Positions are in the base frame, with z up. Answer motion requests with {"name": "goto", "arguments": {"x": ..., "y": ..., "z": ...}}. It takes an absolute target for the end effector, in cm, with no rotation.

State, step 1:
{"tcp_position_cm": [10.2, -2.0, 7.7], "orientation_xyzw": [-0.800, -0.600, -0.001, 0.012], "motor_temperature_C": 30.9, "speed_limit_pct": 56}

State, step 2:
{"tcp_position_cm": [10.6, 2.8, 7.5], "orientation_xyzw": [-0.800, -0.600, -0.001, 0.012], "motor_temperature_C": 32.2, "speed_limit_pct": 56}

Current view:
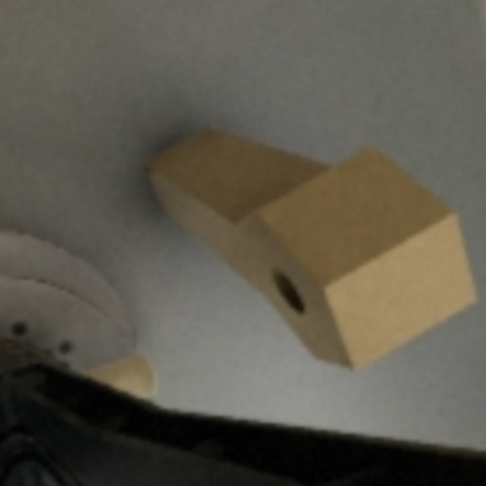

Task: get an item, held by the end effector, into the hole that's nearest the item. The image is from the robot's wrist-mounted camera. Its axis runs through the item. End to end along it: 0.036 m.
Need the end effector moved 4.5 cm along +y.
{"name": "goto", "arguments": {"x": 10.6, "y": 7.3, "z": 7.5}}

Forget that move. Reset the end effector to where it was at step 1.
{"name": "goto", "arguments": {"x": 10.2, "y": -2.0, "z": 7.7}}
